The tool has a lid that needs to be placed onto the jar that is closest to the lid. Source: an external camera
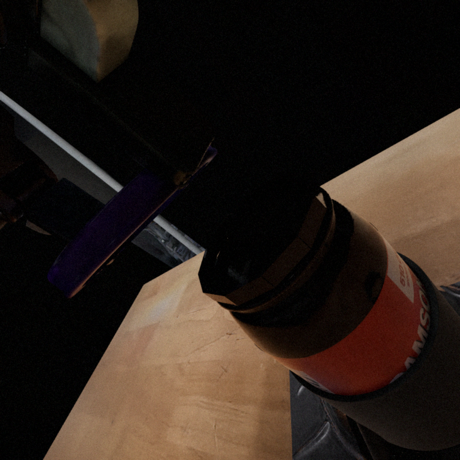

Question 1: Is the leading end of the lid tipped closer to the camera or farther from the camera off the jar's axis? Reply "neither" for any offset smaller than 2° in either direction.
closer

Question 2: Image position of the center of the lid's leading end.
[149, 220]

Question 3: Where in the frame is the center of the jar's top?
[248, 228]

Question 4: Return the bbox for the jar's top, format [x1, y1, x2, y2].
[198, 171, 315, 295]

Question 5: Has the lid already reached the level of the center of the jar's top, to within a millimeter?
no

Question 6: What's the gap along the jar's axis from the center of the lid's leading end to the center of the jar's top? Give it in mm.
31.1 mm

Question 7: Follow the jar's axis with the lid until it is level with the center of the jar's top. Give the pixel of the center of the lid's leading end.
[214, 269]
